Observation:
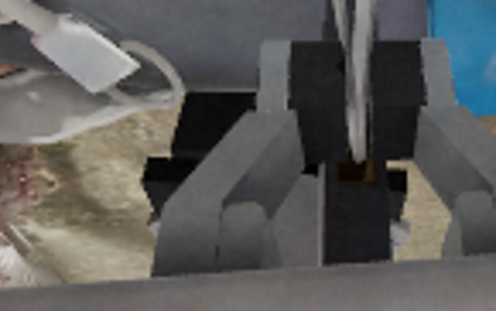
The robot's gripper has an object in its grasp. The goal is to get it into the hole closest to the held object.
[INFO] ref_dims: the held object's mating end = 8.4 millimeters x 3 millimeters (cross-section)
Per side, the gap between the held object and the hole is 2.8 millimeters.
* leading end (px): (356, 153)
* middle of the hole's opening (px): (355, 156)
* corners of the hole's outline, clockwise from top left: (337, 133), (372, 134), (374, 181), (338, 180)
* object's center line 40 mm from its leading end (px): (353, 42)
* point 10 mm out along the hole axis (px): (359, 132)
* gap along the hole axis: 2 mm
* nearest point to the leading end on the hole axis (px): (356, 152)
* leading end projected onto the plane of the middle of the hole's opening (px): (356, 157)

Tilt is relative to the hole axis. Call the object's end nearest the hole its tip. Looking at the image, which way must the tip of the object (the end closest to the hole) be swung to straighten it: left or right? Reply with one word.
left

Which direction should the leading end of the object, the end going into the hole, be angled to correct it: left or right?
left

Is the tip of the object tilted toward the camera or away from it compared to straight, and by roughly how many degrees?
Away from the camera, 5°

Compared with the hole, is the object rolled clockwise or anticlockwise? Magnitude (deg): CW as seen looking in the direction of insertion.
Can't tell exactly from this view: somewhere between 0° and 28° anticlockwise. A closer look or another angle would help.

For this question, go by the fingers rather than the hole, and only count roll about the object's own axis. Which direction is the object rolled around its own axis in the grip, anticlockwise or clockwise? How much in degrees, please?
Unclear from this view: probably between 7° clockwise and 21° anticlockwise. A closer look or another angle would help.

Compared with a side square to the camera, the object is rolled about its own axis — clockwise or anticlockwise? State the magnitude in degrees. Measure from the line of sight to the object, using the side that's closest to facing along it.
Unclear from this view: somewhere between 0° and 29° anticlockwise. I'd look again from closer, or from another side.
